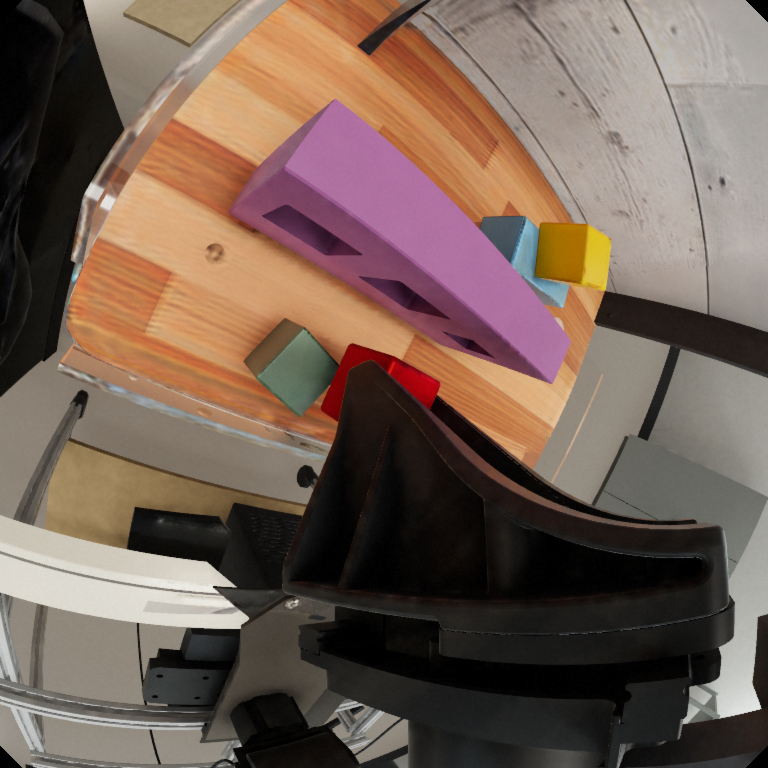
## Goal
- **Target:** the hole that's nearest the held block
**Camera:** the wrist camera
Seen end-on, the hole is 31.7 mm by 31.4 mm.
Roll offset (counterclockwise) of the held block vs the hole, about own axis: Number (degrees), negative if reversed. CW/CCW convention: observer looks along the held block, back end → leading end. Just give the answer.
-3

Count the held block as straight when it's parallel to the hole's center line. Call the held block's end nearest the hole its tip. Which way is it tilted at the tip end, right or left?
left

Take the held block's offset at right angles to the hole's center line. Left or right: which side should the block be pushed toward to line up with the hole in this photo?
left

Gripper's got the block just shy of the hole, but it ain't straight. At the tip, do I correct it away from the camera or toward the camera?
Toward

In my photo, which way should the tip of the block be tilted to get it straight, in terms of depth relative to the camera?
Toward the camera

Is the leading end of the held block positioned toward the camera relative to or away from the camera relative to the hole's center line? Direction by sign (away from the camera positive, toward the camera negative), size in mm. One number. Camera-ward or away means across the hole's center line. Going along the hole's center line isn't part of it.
-6.1

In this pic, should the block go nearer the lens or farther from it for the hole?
Farther
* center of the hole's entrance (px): (403, 297)
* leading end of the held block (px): (395, 361)
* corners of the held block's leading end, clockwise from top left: (348, 341), (394, 355), (443, 382), (396, 366)
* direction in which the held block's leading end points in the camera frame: [0.41, -0.91, 0.02]
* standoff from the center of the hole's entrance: 25.9 mm
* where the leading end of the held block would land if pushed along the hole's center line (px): (424, 304)
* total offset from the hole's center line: 10.9 mm
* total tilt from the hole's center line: 4 degrees
